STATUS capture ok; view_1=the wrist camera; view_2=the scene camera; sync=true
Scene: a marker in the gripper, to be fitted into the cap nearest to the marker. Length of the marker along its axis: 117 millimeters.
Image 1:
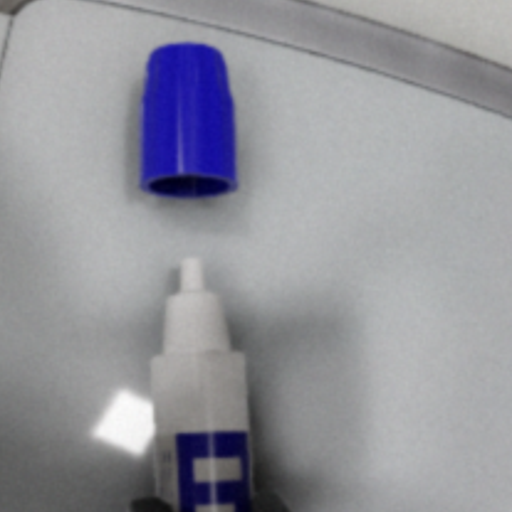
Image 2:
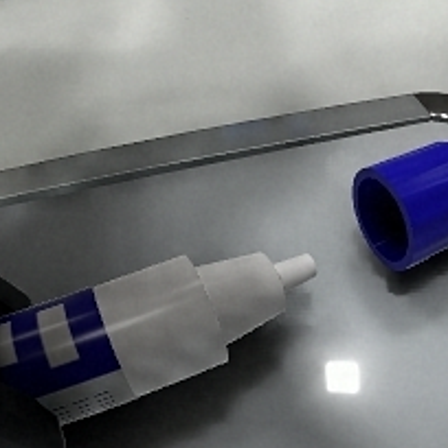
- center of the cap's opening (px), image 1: (189, 186)
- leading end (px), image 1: (190, 260)
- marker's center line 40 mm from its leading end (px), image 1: (203, 473)
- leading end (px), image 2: (310, 265)
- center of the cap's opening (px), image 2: (381, 220)
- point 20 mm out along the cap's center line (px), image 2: (272, 264)
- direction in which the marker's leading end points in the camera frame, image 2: [0.89, -0.30, 0.34]
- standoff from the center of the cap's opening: 13.7 mm
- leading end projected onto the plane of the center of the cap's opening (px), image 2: (381, 235)
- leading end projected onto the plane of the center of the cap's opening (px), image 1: (190, 190)
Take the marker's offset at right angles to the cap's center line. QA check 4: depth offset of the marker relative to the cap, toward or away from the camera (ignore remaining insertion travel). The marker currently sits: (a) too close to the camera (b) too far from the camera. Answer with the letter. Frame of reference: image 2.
b
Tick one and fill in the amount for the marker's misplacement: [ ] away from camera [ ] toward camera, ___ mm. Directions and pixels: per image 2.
Away from camera, 2.0 mm
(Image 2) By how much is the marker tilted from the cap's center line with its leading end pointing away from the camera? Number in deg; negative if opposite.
+4
